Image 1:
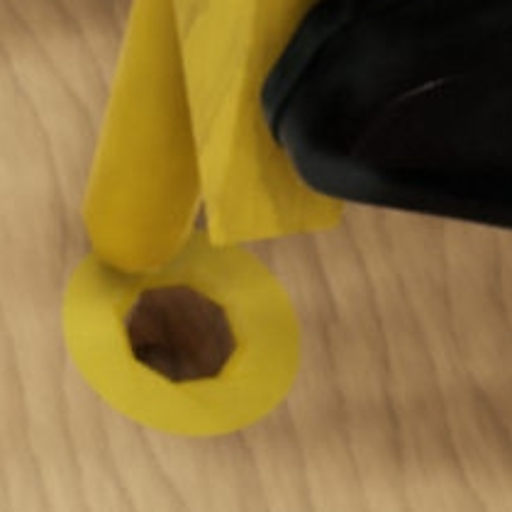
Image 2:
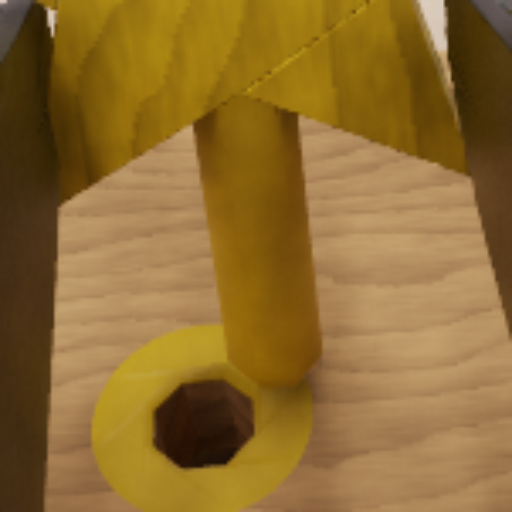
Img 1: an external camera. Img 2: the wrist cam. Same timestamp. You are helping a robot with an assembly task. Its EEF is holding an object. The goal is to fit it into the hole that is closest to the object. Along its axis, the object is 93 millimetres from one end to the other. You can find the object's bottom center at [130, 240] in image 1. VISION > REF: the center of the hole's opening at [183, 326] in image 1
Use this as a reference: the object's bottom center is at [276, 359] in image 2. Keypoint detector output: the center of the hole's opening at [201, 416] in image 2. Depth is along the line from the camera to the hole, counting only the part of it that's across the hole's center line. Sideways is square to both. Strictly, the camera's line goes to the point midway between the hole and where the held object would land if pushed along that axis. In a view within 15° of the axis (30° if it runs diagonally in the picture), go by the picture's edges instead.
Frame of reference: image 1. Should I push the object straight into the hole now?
No. Swing the object's tail end 3° to the right and 2° toward the viewer, pivoting on its bottom. Shift the object 8.2 mm to the right and 4.8 mm toward the viewer. Then guide it straight in.
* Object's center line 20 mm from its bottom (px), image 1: [171, 101]
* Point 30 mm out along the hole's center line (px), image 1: [274, 139]
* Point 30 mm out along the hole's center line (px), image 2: [146, 213]
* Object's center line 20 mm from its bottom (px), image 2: [258, 221]
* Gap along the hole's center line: 2.9 mm
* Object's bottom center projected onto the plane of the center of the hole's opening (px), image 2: [280, 377]
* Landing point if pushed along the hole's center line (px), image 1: [123, 256]
